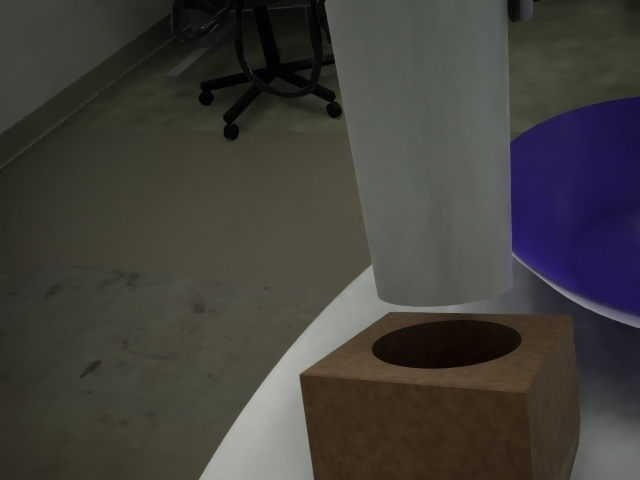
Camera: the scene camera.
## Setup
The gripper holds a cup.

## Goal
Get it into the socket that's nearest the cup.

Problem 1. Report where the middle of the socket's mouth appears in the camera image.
(445, 341)

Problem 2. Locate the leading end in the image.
(443, 288)

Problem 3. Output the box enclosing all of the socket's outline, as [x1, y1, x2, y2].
[371, 320, 521, 368]

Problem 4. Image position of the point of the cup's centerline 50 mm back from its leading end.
(430, 160)

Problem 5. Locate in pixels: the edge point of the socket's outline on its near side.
(447, 368)

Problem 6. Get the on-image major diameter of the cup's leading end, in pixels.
135 px

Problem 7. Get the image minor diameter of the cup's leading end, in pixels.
32 px

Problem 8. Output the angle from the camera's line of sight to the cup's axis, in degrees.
76°

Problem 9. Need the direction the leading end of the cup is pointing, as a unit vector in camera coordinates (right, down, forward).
[0.12, 0.98, 0.14]

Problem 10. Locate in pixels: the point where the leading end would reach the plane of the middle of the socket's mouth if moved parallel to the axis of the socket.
(449, 338)

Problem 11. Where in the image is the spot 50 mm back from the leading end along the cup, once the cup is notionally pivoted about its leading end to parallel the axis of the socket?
(430, 161)

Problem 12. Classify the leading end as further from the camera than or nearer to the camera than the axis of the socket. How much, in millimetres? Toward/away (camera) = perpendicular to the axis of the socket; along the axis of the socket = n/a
further, 4.3 mm

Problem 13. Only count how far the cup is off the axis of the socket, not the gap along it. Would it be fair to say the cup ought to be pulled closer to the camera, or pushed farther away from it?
pulled
